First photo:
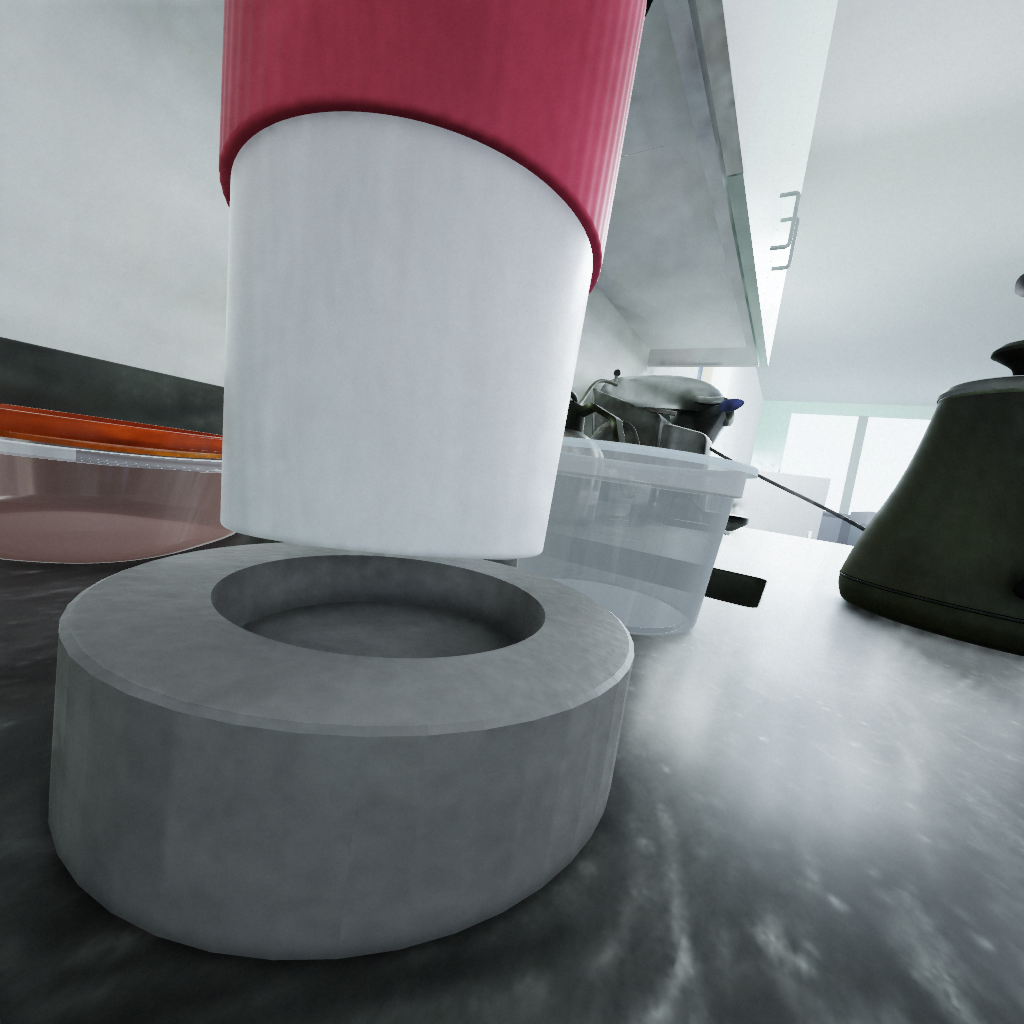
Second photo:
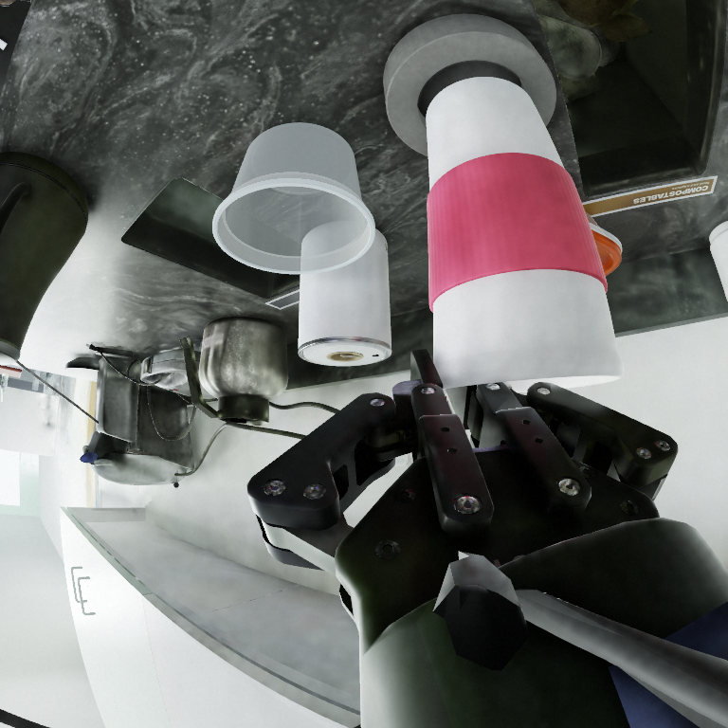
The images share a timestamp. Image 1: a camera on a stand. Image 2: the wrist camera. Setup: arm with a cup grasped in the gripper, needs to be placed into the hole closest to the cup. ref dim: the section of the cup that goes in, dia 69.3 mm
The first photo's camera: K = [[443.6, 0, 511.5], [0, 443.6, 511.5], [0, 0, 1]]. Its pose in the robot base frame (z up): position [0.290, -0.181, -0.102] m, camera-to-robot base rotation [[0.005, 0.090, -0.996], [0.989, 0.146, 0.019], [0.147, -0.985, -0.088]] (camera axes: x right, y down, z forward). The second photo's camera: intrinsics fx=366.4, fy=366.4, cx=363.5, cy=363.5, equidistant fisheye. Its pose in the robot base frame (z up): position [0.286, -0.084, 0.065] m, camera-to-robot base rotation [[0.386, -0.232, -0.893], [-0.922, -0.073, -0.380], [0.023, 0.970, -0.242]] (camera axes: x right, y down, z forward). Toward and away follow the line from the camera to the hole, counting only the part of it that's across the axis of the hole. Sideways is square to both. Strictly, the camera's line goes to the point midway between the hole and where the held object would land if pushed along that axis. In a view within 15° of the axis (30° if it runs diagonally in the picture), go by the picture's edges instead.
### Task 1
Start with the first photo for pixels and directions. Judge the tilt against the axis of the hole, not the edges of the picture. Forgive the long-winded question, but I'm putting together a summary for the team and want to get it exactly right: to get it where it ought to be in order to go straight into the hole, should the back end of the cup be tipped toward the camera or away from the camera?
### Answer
Toward

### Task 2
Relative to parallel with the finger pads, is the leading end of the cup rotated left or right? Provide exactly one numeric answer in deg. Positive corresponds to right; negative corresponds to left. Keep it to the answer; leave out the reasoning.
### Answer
-1

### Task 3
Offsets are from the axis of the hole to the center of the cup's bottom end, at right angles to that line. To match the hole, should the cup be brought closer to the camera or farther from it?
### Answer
Farther

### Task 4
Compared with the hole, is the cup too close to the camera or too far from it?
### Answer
Too close

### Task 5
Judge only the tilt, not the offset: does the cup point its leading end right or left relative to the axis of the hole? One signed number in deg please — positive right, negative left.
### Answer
1

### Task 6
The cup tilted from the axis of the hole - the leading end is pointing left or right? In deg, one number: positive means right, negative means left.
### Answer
1

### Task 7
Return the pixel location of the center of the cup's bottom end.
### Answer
(395, 537)

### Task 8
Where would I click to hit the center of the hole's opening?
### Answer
(394, 591)

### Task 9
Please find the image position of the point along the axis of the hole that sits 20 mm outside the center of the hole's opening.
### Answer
(405, 507)

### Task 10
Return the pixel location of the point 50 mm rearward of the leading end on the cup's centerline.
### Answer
(419, 320)

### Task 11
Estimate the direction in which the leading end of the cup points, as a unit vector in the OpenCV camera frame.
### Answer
[-0.11, 0.99, 0.00]

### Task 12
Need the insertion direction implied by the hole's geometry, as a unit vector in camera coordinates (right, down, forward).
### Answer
[-0.15, 0.99, 0.09]

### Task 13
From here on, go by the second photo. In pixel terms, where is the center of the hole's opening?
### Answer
(473, 106)

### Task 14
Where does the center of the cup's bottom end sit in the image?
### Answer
(480, 117)

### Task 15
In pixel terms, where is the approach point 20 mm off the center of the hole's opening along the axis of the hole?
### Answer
(480, 125)

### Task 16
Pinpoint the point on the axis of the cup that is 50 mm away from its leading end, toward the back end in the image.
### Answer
(497, 179)

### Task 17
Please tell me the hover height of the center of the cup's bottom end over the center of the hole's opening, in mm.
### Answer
12.9 mm

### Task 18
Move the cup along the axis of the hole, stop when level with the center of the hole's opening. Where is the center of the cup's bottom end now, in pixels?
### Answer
(476, 105)

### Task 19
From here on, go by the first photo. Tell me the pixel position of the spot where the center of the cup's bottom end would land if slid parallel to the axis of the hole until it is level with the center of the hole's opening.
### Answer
(388, 592)
